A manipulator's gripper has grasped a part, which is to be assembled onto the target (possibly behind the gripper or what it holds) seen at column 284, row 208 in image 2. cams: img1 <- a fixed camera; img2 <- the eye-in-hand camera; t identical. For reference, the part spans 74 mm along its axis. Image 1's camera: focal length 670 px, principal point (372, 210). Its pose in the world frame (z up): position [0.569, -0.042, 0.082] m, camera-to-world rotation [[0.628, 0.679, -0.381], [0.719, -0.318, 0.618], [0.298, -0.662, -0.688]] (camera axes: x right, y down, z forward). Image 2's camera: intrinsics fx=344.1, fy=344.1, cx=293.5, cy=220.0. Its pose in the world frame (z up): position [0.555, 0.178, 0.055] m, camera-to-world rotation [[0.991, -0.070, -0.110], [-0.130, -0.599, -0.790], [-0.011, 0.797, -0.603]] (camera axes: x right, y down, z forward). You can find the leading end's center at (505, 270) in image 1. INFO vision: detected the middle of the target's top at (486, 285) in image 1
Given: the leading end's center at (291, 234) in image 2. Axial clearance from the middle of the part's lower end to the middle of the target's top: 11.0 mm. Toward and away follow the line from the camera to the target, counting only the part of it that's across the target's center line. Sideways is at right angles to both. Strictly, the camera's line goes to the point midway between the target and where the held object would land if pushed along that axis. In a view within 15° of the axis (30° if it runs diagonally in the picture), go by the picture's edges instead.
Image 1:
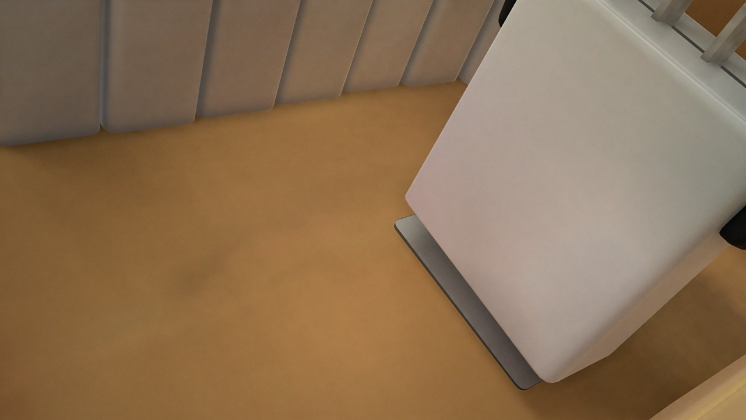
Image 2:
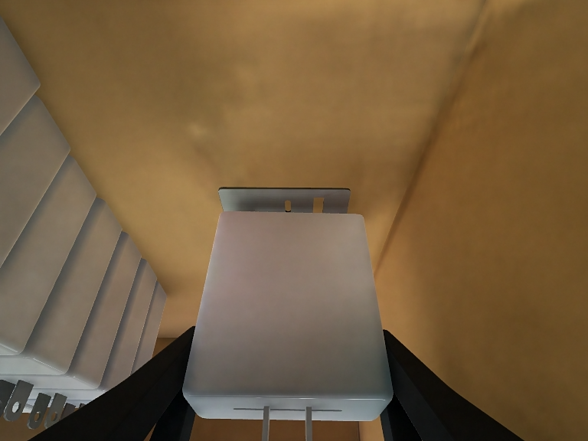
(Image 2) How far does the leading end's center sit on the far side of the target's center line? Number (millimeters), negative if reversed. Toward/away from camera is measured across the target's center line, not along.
3
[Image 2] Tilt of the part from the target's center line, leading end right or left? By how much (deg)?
0°
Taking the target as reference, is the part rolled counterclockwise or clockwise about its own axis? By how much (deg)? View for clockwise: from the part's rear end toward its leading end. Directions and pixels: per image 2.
1° clockwise
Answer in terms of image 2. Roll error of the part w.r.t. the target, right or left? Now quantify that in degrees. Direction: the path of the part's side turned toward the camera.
1° right
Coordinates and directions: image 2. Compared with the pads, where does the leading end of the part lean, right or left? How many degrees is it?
0°
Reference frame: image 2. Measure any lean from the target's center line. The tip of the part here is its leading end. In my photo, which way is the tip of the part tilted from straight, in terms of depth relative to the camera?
Away from the camera
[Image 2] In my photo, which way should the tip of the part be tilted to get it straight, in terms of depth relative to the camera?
Toward the camera
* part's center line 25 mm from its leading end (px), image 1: (566, 193)
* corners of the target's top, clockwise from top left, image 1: (391, 220), (458, 199), (587, 354), (521, 392)
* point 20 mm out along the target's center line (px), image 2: (283, 250)
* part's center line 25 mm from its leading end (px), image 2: (290, 290)
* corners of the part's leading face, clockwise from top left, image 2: (218, 210), (365, 213), (354, 255), (227, 252)
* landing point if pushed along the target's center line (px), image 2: (291, 212)
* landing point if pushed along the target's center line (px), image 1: (485, 297)
